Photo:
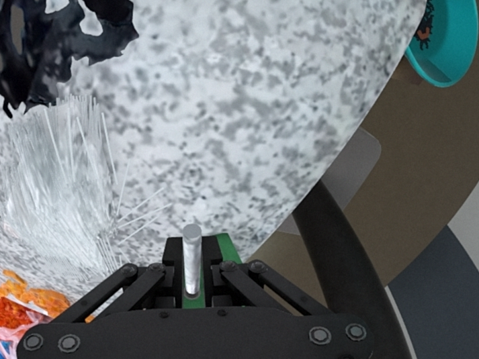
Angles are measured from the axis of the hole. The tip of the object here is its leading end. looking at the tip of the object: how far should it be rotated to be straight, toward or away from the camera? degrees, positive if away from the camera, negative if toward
-5°

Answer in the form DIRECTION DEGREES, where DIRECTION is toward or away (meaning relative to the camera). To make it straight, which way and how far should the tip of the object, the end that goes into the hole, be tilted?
toward 5

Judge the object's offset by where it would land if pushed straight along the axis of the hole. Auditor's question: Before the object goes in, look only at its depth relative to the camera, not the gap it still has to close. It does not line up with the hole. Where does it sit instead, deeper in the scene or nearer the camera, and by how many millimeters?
Nearer the camera, 2.1 mm

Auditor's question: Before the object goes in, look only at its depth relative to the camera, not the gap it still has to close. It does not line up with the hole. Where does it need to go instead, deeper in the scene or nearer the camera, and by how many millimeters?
Deeper in the scene, 2.1 mm

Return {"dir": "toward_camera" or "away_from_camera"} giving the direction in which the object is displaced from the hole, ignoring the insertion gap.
{"dir": "toward_camera"}
